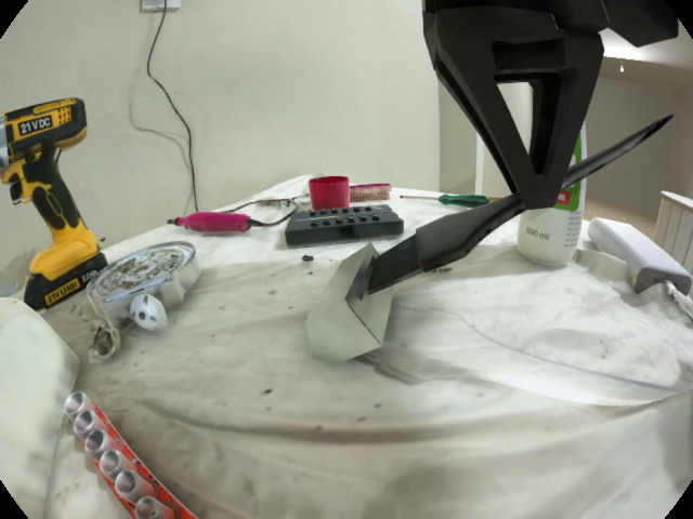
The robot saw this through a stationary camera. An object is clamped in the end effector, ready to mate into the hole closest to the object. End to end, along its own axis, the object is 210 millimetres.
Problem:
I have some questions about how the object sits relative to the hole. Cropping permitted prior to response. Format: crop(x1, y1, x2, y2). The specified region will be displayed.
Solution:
crop(300, 30, 620, 350)
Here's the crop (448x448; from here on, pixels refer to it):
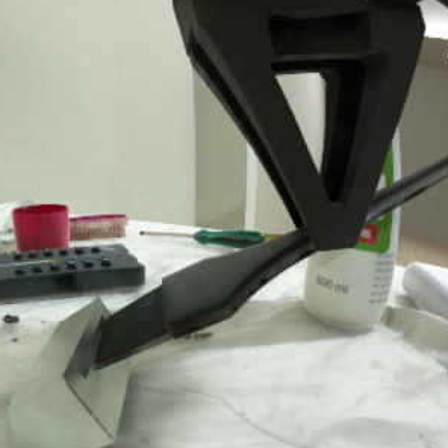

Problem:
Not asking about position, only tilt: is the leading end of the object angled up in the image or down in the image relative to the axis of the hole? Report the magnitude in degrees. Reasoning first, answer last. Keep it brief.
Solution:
Leading end at (100, 341)
50 mm back along its center line: (225, 281)
If it were straight, that would be at (220, 271)
The difference has a component of 10.9 px down in the image
At about 2.99 px/mm, that's 10.9 / 2.99 = 3.6 mm
Its back end leans asin(3.6 / 50) = 4° that way, so its leading end points up in the image
So: Up, 4°

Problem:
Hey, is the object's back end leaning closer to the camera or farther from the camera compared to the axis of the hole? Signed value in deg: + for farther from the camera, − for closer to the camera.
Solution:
5
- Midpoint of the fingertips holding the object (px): (326, 242)
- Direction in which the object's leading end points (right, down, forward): [-0.83, 0.42, 0.37]
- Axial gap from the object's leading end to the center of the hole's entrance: 2.0 mm
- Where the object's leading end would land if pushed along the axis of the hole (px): (95, 343)
